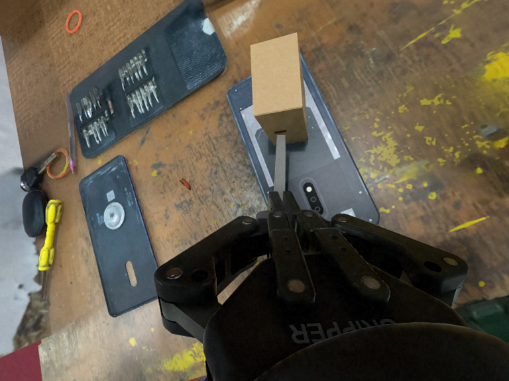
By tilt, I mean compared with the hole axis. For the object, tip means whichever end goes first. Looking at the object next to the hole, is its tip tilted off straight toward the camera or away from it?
Its tip is tilted off toward the camera.
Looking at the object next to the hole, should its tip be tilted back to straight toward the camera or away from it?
Its tip should be tilted back away from the camera.
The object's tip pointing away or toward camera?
toward
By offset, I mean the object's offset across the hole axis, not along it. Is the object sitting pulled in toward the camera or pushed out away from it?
Pulled in toward the camera, 6.3 mm.
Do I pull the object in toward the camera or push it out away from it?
Push it out away from the camera, 6.3 mm.
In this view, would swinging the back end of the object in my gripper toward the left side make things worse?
Yes
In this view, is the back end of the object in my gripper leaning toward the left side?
Yes
